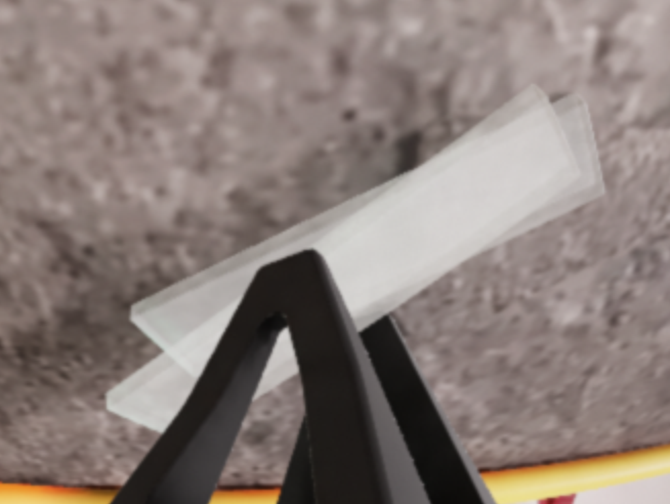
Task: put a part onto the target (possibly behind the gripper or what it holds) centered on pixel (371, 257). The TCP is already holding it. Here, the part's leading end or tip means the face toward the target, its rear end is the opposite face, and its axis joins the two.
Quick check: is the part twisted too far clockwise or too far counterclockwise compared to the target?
counterclockwise
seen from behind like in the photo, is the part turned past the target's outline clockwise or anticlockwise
anticlockwise
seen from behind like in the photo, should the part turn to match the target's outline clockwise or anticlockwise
clockwise
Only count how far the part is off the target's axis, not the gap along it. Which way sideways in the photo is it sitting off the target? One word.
left
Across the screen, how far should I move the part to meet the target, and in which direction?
9.9 mm to the right
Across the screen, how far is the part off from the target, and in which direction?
9.9 mm to the left
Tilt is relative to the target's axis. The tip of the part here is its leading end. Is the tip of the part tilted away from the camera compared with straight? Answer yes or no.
no
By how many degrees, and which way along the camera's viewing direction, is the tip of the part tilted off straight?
4° toward the camera
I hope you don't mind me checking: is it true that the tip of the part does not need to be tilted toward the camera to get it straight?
Yes
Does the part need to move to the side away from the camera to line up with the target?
Yes
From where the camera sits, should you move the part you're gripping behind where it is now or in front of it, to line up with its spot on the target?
Behind
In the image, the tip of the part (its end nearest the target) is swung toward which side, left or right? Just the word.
left
